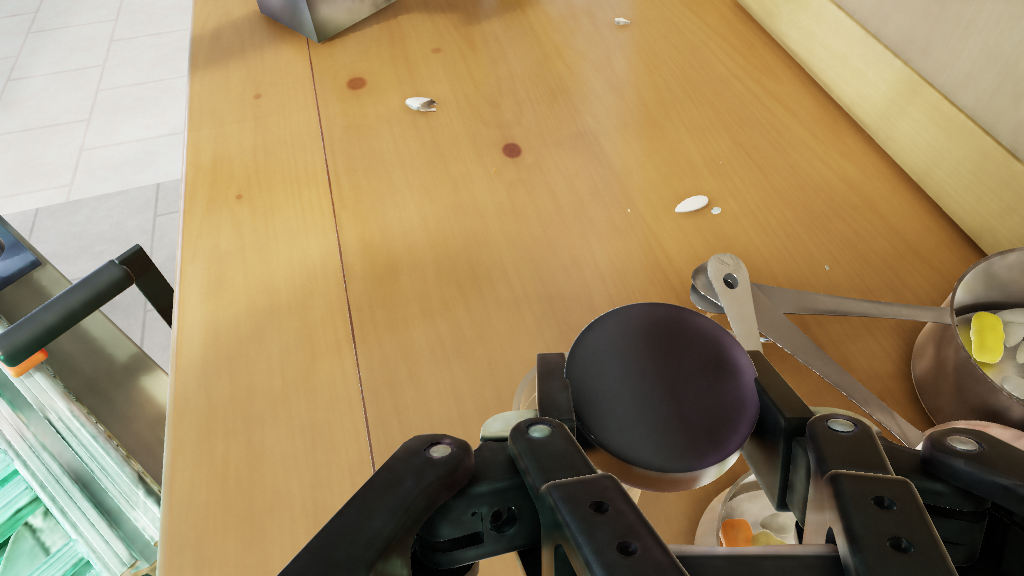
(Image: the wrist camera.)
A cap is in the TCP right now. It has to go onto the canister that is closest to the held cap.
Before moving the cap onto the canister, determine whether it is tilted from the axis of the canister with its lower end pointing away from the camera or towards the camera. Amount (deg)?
1° away
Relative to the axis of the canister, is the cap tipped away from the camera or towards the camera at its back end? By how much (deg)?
1° towards
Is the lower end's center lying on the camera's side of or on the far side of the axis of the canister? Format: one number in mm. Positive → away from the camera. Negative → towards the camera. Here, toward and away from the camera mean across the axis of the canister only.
-4
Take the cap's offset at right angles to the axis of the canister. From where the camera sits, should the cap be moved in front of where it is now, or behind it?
behind
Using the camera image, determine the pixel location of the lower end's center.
[654, 403]
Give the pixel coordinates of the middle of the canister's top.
[582, 410]
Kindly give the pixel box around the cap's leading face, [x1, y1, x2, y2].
[562, 327, 748, 493]
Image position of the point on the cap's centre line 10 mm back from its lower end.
[660, 382]
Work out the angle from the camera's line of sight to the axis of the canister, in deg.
28
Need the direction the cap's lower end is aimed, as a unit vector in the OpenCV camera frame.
[0.04, 0.61, 0.79]
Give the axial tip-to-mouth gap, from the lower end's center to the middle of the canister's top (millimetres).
18
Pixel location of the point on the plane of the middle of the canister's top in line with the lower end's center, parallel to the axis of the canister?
[644, 437]
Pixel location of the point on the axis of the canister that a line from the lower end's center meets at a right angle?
[586, 375]
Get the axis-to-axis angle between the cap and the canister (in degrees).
1
